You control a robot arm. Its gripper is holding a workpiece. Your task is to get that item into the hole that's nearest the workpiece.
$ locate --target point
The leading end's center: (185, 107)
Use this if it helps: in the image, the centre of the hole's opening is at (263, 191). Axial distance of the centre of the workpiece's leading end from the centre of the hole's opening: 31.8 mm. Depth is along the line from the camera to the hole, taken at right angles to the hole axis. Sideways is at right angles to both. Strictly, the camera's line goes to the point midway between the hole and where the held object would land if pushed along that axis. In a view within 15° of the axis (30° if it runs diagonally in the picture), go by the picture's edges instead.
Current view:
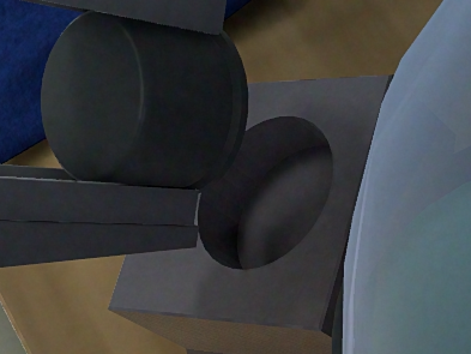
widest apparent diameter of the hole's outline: 168 px
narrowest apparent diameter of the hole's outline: 116 px
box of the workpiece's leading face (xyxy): [128, 16, 248, 195]
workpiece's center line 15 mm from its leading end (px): (130, 101)
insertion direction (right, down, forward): [0.55, 0.36, 0.75]
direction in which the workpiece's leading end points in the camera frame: [0.66, -0.03, 0.75]
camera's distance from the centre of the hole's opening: 28.3 cm
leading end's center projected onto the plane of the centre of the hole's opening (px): (272, 171)
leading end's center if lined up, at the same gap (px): (174, 129)
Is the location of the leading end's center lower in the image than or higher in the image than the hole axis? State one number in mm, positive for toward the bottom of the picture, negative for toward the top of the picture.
-5
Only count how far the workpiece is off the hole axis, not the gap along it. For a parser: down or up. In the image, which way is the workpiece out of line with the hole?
up
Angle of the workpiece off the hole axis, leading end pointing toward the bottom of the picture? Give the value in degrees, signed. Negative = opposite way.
-22
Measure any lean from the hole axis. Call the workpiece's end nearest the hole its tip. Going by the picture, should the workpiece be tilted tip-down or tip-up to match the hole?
tip-down
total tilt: 23°
